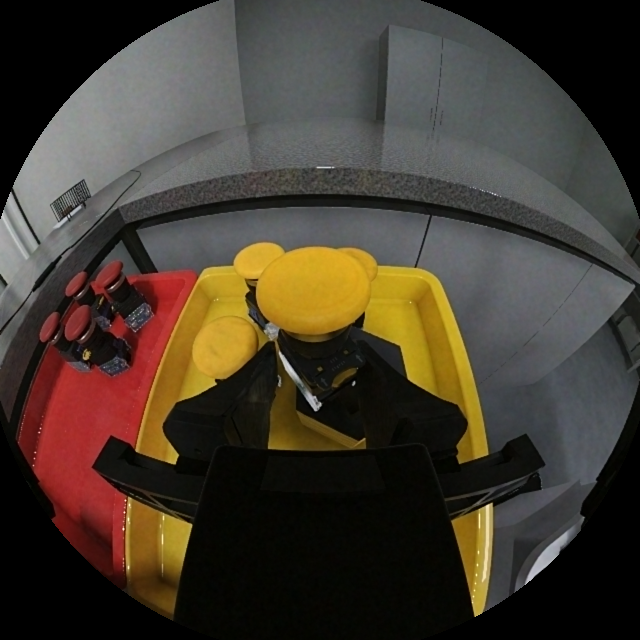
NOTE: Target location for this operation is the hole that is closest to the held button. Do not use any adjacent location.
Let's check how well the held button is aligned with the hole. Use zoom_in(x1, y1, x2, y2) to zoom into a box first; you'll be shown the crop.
zoom_in(160, 220, 410, 470)
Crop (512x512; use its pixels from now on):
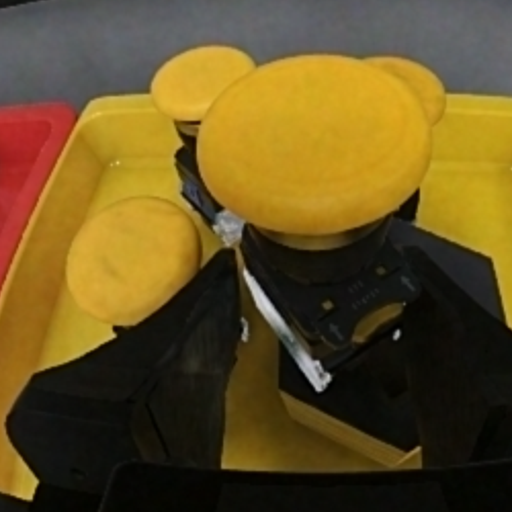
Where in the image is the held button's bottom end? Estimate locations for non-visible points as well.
(328, 320)
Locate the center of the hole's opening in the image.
(396, 319)
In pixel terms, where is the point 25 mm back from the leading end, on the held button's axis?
(324, 277)
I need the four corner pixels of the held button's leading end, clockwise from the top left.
(256, 304), (336, 256), (402, 335), (318, 393)
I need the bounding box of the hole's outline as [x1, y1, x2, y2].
[316, 248, 476, 401]
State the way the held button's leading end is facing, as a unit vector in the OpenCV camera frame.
[0.03, 0.62, 0.79]
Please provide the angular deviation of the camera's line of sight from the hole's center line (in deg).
25
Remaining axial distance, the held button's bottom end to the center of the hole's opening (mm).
4 mm
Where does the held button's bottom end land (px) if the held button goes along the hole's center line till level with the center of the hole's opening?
(328, 326)
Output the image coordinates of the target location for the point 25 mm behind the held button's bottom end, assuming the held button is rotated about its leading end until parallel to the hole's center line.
(326, 277)
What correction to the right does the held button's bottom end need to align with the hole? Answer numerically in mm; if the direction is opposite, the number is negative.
19
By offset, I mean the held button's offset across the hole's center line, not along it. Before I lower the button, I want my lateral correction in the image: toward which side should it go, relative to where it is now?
The right.
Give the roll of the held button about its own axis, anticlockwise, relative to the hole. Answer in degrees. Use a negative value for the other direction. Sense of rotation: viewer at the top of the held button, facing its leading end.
3
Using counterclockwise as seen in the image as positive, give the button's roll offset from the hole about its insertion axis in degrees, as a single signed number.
3
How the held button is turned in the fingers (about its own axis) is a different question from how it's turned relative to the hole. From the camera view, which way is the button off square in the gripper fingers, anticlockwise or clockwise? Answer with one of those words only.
anticlockwise
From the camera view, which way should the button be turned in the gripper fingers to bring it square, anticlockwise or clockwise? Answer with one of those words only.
clockwise
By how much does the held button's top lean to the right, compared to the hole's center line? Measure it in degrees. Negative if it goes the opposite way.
-1
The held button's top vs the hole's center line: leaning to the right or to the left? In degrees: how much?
1° left
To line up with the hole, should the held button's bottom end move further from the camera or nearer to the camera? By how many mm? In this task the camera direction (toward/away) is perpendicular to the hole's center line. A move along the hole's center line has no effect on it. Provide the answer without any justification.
4 mm further
